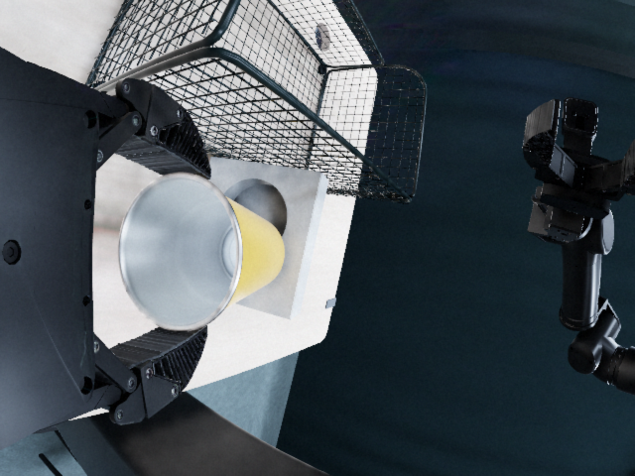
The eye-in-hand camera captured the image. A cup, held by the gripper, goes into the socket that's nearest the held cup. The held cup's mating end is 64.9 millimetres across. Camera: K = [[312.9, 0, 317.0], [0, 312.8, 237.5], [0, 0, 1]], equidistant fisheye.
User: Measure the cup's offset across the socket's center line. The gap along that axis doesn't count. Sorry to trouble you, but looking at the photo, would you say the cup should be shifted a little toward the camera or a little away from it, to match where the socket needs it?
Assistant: away
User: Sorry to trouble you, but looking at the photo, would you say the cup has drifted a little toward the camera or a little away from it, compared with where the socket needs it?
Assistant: toward
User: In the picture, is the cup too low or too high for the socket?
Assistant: It's too low in the picture.
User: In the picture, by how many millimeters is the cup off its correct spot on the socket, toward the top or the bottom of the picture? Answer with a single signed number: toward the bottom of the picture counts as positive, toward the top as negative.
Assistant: +30 mm
